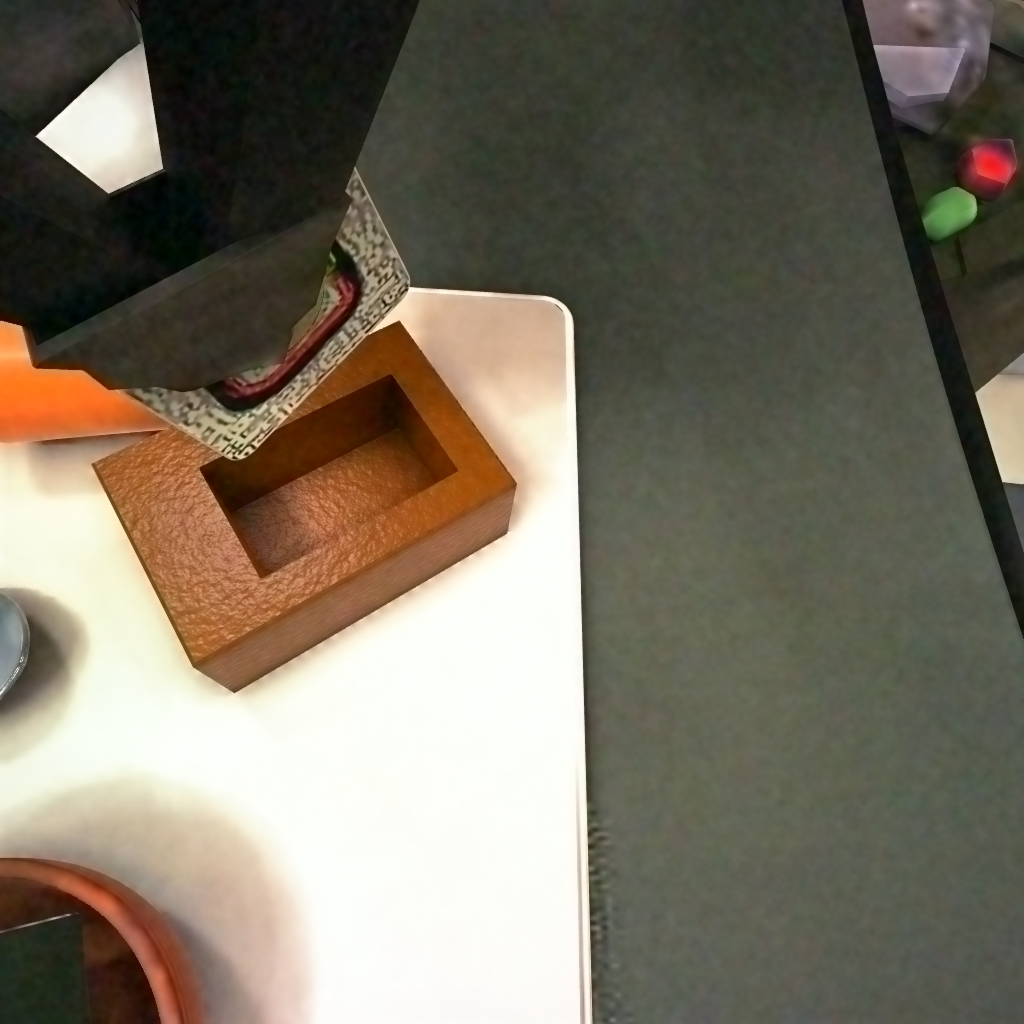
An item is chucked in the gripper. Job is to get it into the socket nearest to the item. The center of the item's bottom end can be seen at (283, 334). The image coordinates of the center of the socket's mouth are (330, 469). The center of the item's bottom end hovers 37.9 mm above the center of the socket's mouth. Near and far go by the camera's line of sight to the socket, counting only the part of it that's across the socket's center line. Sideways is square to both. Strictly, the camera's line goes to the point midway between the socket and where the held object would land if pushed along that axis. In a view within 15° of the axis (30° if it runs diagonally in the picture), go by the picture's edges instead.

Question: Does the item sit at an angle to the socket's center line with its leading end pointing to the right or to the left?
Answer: Right
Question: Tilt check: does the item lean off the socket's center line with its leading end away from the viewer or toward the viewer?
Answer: Away
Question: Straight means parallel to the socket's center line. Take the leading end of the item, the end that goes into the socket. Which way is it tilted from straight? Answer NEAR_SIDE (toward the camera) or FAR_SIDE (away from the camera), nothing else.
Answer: FAR_SIDE
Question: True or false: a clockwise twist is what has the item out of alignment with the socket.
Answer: False
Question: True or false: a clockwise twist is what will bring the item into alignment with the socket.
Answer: True
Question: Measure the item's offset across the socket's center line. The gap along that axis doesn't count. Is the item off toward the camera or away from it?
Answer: away
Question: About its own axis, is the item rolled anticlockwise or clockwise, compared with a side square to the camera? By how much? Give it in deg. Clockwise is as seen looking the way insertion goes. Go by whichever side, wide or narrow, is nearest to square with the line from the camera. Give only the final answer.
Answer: Anticlockwise, 5°
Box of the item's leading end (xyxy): [156, 214, 414, 464]
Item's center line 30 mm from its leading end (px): (164, 205)
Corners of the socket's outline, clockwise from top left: (198, 467), (391, 373), (458, 471), (260, 579)
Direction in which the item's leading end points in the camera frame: [0.14, 0.24, 0.96]
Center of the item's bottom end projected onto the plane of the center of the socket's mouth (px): (323, 453)
